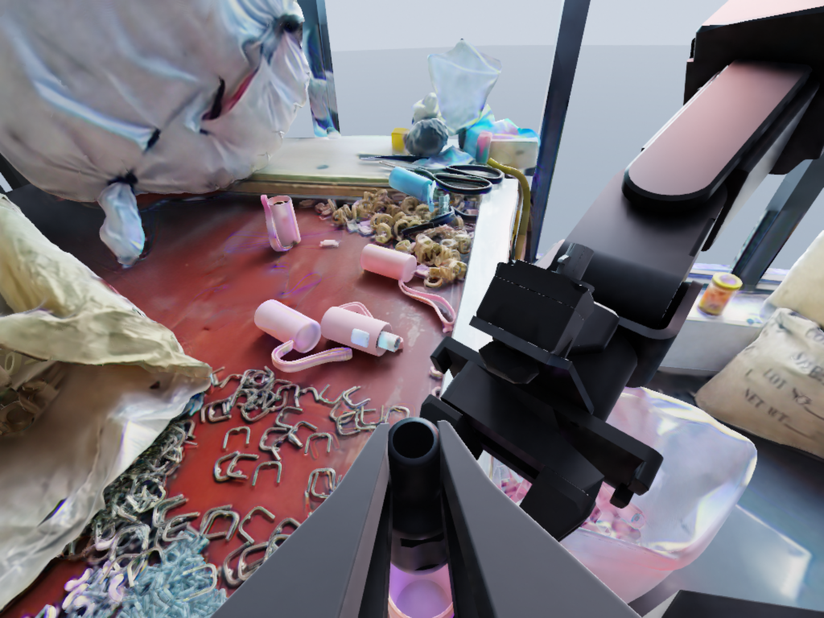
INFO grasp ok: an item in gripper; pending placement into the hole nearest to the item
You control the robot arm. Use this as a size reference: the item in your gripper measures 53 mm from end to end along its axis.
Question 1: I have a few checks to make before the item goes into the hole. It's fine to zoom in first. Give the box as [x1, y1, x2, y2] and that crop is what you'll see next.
[270, 318, 570, 618]
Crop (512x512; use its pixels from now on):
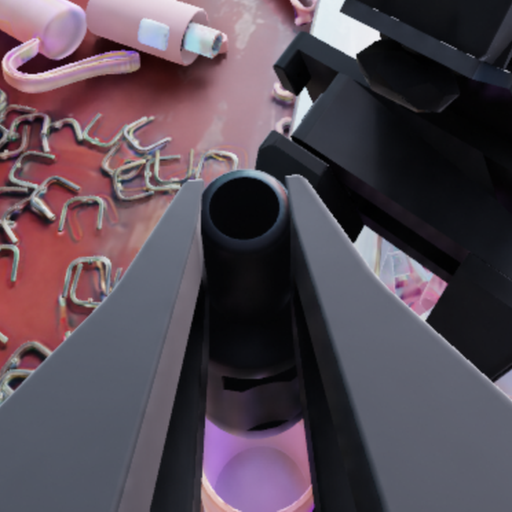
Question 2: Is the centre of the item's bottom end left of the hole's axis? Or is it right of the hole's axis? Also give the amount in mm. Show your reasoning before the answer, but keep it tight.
Lower end at (254,359), hole at (259,435)
Gap along the axis ≈ 31.3 mm
Pushed straight in, it lands at (256,416)
Its miss has a component of 2.1 px left
Scale that way ≈ 4.42 px/mm
Offset = 2.1 / 4.42 = 0.5 mm
=> left, 0.5 mm
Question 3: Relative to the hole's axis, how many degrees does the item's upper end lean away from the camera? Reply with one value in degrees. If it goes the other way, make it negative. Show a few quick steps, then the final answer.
If it were straight, the item would be seen about 21° from end-on
It's seen about 22° from end-on
Its upper end leans 22 - 21 = 1° away from the camera, so its lower end points toward the camera
=> 1
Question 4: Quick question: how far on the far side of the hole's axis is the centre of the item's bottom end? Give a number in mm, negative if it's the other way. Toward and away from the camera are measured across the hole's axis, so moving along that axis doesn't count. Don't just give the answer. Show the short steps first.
Lower end at (254,359), hole at (259,435)
Gap along the axis ≈ 31.3 mm
Pushed straight in, it lands at (256,416)
Its miss has a component of 19.7 px away from the camera
Scale that way ≈ 5.13 px/mm
Offset = 19.7 / 5.13 = 3.8 mm
=> 3.8
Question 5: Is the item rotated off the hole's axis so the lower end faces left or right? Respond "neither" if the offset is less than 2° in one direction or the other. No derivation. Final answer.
neither
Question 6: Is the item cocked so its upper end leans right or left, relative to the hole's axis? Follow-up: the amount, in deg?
left, 1°
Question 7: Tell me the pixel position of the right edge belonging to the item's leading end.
(323,357)
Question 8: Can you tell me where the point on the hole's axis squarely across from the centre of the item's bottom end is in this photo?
(257,381)
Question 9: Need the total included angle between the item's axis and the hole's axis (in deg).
1°
